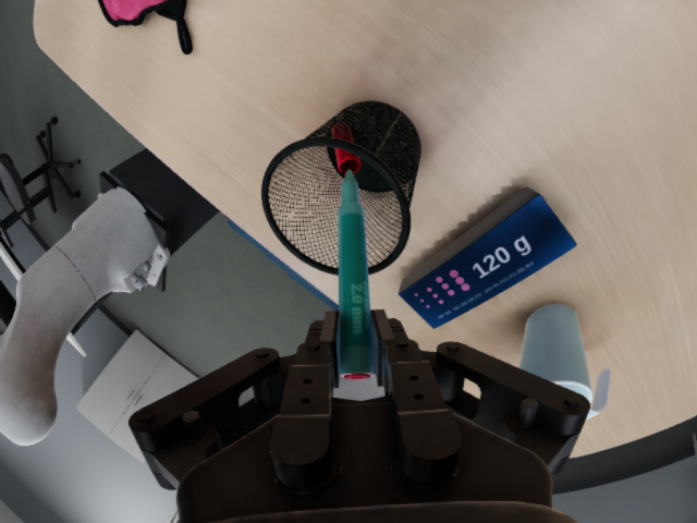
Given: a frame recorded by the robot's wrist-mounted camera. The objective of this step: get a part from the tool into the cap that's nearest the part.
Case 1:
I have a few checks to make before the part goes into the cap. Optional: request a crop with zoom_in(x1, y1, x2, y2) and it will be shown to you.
zoom_in(290, 130, 400, 240)
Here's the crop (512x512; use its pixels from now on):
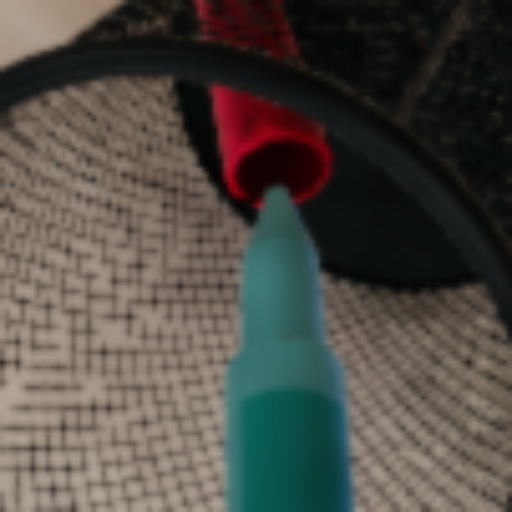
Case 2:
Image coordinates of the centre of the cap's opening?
(279, 171)
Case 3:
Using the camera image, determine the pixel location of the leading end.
(277, 191)
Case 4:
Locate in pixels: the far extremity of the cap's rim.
(287, 201)
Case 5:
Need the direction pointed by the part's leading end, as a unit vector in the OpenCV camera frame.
[-0.03, -0.86, 0.50]
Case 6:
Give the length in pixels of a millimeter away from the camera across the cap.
4.4
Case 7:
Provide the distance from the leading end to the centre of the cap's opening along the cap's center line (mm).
8
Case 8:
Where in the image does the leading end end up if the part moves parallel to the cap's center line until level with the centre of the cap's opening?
(268, 154)
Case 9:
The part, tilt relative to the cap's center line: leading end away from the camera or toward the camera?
Away
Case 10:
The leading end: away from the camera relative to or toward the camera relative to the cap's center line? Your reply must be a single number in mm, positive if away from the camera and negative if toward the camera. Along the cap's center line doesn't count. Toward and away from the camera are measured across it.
-4
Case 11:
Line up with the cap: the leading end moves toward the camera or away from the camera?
Away
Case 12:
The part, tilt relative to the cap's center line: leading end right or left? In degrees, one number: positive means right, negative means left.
8
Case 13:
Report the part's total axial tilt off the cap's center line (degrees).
9
